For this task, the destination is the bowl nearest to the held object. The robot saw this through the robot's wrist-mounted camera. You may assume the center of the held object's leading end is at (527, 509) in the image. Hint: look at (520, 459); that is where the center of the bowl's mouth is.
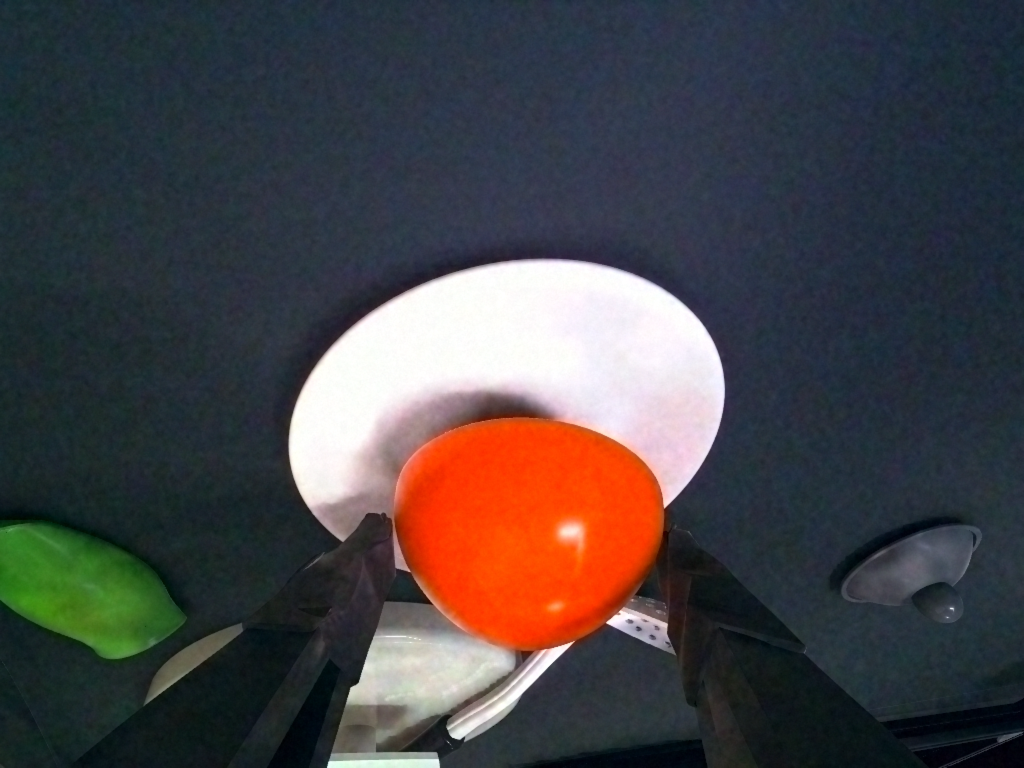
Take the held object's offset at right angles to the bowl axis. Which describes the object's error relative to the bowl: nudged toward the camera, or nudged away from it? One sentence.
It's nudged away from the camera.
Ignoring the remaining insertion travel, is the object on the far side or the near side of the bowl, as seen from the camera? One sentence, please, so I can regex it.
It is on the far side.
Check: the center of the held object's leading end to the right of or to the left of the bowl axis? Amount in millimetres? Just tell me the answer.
1 mm left
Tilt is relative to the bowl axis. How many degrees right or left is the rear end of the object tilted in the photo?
14° left.
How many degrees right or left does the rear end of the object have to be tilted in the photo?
14° right.
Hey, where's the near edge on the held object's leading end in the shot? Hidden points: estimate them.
(505, 415)
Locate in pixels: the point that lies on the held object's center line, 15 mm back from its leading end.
(524, 572)
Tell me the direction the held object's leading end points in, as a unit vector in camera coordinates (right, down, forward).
[0.06, -0.65, 0.75]
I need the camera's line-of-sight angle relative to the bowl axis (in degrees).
49
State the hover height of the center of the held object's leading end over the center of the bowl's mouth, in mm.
11
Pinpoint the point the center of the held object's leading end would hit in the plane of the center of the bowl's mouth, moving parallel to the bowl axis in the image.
(518, 470)
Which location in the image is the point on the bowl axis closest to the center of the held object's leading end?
(529, 497)
